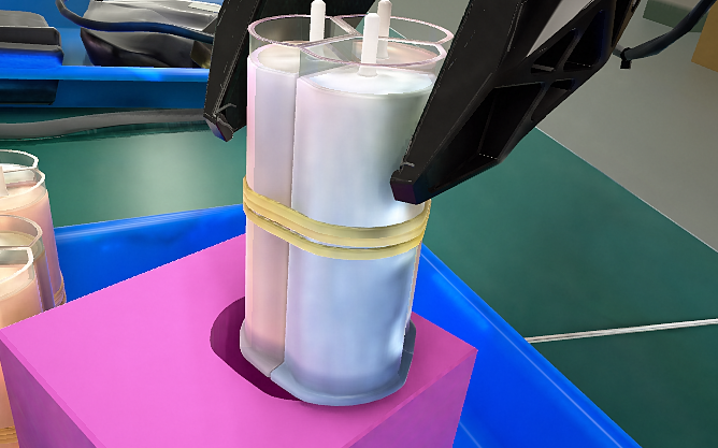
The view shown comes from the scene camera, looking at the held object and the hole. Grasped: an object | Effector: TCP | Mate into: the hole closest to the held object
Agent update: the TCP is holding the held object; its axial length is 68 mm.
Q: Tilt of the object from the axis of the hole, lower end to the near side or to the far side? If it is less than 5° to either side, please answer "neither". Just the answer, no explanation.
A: neither

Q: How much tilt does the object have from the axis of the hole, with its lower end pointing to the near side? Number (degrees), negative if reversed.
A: -1

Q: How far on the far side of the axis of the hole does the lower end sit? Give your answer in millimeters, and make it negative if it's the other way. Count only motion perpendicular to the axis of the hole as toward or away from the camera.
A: -2

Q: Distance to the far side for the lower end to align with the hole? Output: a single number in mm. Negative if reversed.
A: 2

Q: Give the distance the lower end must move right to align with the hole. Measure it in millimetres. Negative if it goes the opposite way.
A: -6

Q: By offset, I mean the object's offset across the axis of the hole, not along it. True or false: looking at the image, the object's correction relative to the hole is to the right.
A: False

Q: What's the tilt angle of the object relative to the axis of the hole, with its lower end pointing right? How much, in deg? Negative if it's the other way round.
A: 1

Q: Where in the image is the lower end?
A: (330, 341)

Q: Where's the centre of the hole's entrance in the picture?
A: (300, 337)

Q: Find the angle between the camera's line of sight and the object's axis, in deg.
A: 51°

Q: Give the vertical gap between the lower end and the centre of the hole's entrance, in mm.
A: 1 mm

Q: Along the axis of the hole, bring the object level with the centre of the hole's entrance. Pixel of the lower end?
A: (329, 346)

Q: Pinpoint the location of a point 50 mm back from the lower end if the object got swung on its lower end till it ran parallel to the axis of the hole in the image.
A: (356, 115)
